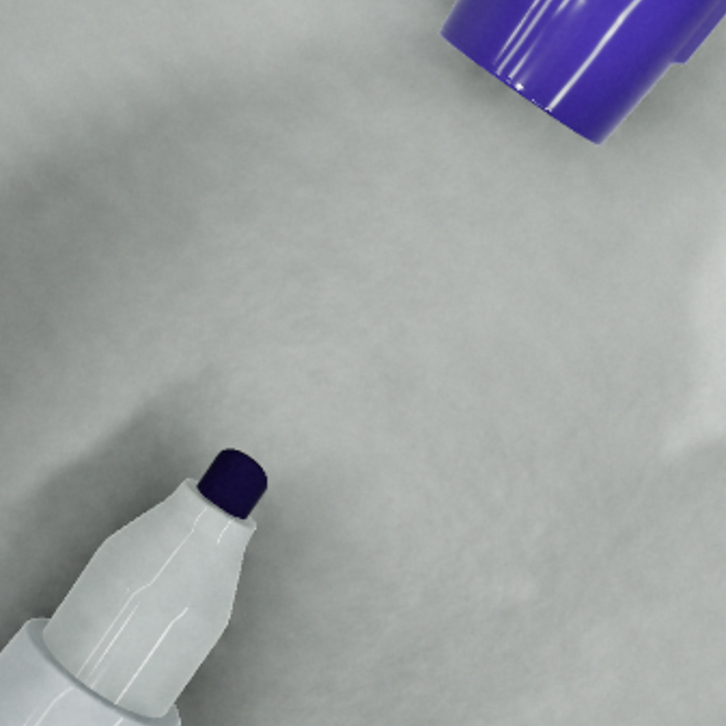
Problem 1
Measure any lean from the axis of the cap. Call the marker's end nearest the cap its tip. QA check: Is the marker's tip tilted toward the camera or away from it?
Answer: The tip is tilted 1.6° away from the camera.
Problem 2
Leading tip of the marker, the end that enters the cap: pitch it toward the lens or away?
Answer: Toward the lens
